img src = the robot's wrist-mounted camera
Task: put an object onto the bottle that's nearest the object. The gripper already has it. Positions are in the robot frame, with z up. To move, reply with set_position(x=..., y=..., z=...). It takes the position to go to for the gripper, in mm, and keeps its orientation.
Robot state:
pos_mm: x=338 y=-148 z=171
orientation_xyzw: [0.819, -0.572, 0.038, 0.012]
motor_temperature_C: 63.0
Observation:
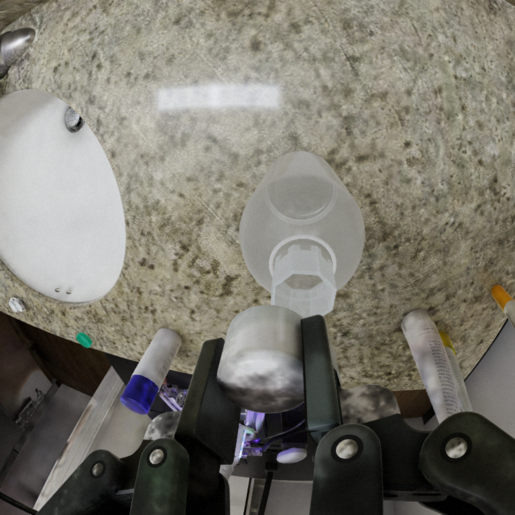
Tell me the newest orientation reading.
[0.819, -0.572, 0.038, 0.012]

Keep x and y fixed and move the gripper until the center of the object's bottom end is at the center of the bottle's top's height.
set_position(x=338, y=-148, z=162)
